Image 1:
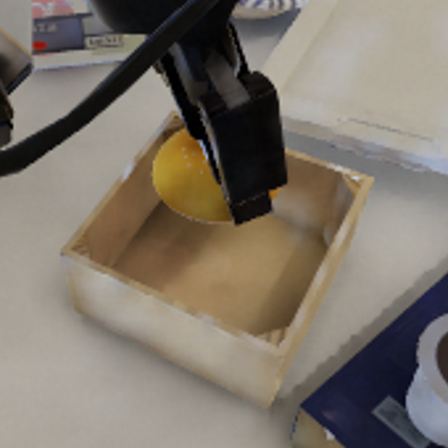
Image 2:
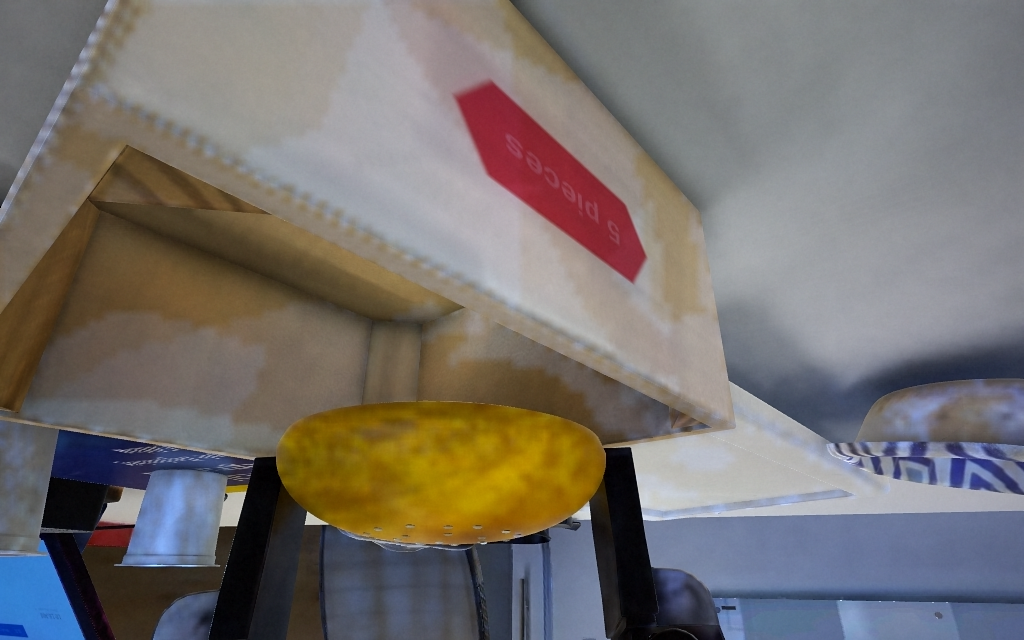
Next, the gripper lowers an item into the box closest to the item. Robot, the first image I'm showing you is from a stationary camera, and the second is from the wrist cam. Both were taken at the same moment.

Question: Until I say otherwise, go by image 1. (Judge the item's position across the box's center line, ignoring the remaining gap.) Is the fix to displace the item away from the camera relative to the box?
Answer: No
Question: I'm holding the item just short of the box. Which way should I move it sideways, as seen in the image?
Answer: Right.
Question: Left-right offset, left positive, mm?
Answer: 3.3 mm
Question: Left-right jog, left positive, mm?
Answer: -3.3 mm
